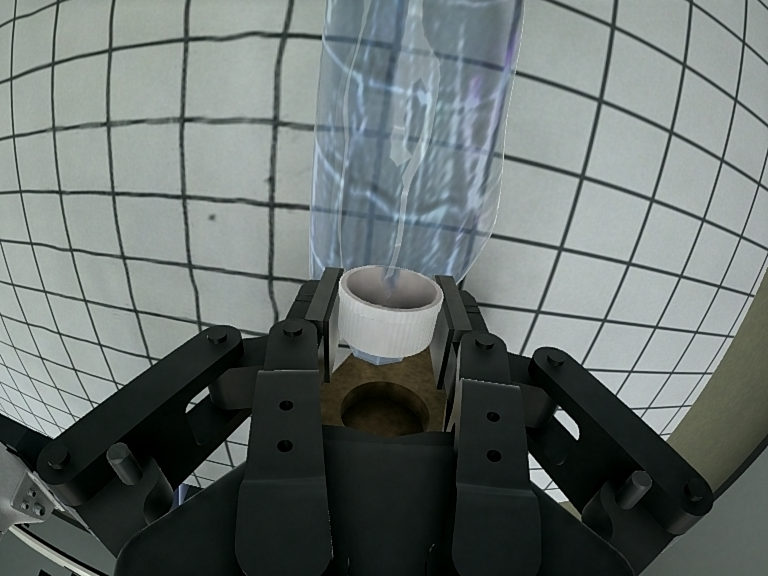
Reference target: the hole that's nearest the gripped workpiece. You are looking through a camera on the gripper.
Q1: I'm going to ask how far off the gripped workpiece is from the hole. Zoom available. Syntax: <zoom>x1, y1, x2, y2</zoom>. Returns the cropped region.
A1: <zoom>240, 280, 520, 560</zoom>
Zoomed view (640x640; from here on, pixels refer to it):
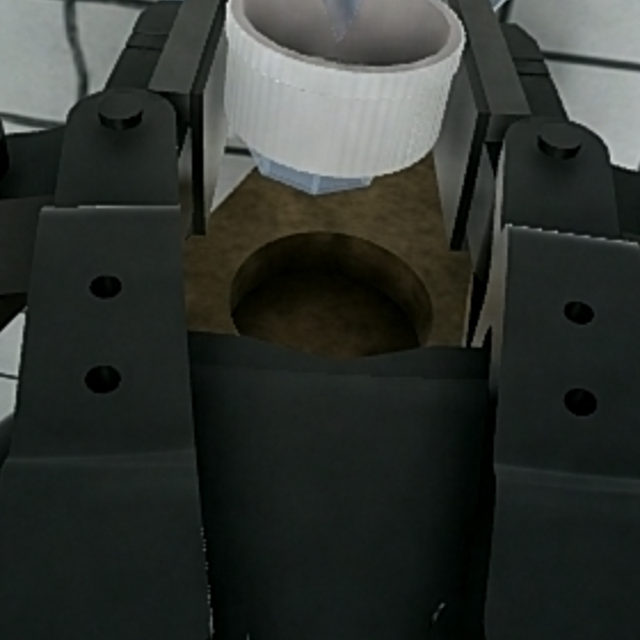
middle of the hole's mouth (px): [332, 303]
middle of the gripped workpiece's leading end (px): [331, 116]
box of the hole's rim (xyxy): [229, 232, 432, 385]
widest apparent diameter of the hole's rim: 205 px
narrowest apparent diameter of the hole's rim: 151 px
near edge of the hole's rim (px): [318, 384]
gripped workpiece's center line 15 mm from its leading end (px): [346, 23]
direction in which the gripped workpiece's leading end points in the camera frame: [-0.13, 0.89, 0.43]
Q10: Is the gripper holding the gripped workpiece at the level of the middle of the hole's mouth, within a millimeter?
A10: no
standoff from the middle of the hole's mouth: 28.5 mm
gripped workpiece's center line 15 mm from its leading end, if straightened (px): [346, 27]
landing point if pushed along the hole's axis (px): [308, 254]
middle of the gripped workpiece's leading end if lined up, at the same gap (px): [361, 164]
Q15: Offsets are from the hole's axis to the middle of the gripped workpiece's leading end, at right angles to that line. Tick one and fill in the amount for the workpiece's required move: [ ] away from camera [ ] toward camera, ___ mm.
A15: Toward camera, 9.5 mm
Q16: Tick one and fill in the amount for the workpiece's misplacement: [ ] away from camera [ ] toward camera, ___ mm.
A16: Away from camera, 9.5 mm
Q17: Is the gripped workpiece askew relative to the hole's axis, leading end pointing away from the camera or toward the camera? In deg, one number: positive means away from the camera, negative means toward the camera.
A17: -3.7
